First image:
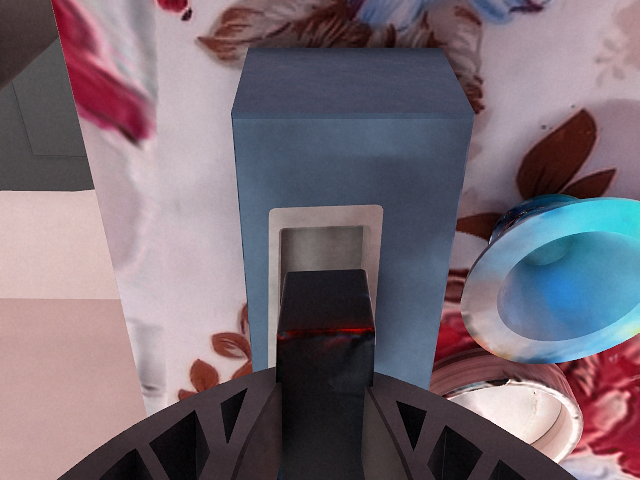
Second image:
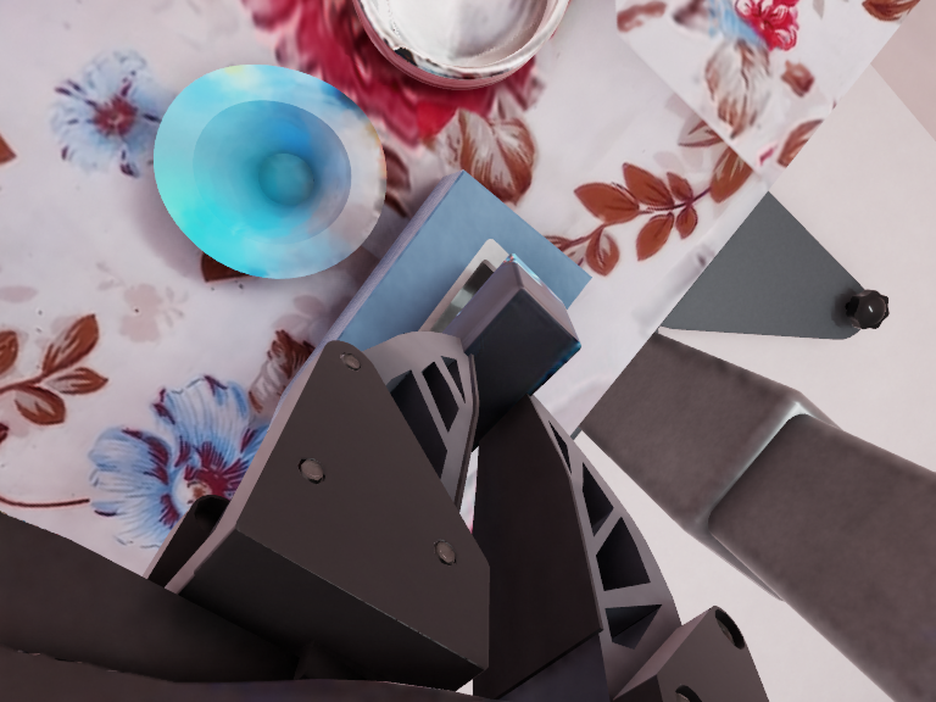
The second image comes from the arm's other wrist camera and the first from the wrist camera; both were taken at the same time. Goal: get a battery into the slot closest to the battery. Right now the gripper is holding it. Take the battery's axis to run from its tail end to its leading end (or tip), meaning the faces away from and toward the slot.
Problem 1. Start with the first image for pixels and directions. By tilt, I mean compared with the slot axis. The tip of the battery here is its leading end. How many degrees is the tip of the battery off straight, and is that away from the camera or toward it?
15°, away from the camera
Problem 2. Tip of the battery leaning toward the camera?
No
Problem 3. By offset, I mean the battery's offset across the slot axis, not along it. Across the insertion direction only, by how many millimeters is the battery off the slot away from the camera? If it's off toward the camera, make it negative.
+6.1 mm
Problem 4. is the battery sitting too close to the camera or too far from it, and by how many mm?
too far from the camera, 6.1 mm
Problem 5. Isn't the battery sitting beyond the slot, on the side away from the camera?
Yes
